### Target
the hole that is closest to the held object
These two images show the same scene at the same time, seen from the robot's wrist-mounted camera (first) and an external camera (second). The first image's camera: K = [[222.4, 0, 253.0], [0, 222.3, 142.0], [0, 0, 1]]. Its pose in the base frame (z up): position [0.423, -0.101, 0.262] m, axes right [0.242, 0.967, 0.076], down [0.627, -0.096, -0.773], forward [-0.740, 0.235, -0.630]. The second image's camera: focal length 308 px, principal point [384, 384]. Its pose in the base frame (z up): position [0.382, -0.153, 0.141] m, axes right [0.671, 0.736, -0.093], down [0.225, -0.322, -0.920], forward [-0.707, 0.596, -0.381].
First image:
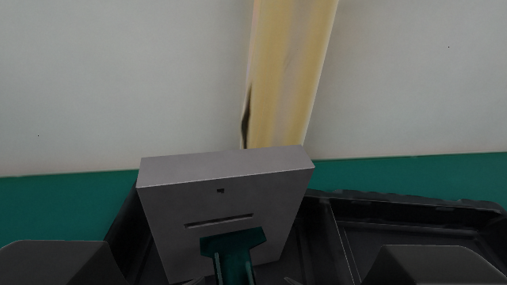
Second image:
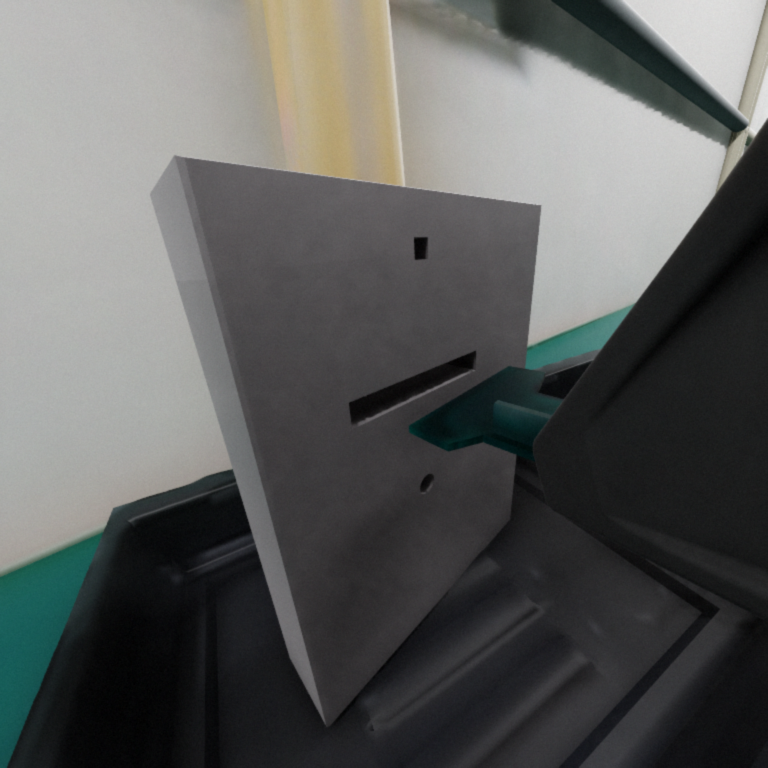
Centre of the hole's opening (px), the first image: [219, 220]
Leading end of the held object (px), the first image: [231, 231]
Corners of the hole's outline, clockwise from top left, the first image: [183, 224], [253, 212], [252, 218], [184, 229]
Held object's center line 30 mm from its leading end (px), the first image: [239, 273]
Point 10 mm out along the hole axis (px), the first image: [221, 232]
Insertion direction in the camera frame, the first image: [-0.24, -0.63, 0.74]
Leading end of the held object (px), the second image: [464, 393]
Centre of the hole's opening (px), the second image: [424, 383]
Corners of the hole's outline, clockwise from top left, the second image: [348, 402], [476, 350], [475, 370], [352, 429]
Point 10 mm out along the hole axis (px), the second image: [453, 391]
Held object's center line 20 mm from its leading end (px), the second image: [535, 415]
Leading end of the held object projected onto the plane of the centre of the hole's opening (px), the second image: [440, 387]
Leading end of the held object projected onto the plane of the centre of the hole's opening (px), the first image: [229, 221]

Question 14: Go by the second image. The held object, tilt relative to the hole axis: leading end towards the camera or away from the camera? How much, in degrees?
Towards, 1 deg

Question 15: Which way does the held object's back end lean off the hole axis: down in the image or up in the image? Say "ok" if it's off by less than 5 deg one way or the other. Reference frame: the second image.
ok

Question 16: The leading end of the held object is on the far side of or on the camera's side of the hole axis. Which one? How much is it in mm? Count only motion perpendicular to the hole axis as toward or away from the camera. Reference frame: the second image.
Far side, 8.3 mm

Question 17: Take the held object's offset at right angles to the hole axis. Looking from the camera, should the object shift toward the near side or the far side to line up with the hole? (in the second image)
Near side

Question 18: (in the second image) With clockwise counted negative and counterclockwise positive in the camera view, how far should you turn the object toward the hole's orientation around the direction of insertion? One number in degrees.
-3°

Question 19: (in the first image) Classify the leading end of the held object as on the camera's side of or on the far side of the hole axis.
Far side
